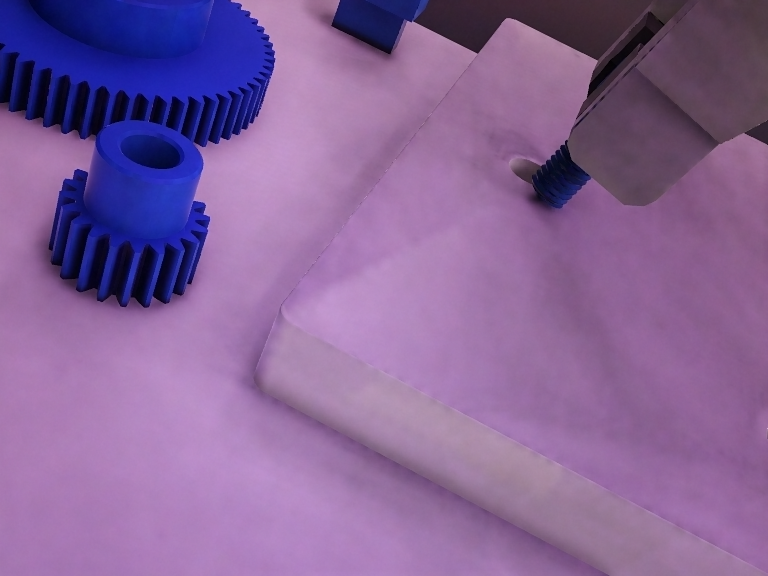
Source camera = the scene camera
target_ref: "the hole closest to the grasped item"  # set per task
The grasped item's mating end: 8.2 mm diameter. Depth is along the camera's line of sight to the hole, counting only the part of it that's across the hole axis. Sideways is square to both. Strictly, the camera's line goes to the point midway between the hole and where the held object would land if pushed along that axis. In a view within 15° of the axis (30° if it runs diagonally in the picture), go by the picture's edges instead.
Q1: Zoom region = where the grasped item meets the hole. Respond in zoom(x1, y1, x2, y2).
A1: zoom(480, 120, 620, 260)
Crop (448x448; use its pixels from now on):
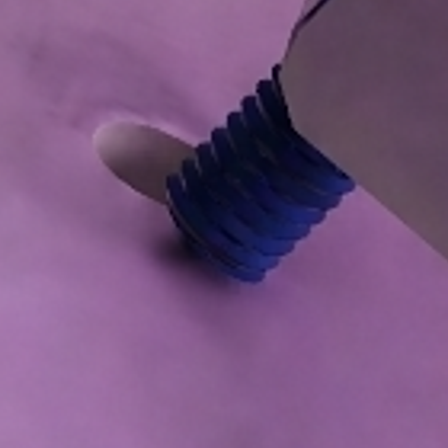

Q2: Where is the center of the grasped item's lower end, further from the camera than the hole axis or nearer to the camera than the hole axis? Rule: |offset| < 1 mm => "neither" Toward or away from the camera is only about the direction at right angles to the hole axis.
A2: Nearer

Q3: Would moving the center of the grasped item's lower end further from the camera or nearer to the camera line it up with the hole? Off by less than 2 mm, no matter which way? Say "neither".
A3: Further

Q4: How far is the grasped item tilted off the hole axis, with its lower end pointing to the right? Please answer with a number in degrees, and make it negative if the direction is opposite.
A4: -15

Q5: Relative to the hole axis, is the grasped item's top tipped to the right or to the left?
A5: Right

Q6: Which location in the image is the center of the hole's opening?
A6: (163, 165)

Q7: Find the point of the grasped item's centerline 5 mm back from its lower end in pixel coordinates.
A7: (270, 173)

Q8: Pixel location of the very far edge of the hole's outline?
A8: (179, 137)

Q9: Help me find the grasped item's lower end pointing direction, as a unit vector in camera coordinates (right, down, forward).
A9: [-0.58, 0.61, 0.54]

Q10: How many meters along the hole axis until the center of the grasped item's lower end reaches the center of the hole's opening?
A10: 0.0013 m

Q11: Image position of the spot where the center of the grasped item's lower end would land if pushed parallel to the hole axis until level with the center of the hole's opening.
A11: (202, 249)
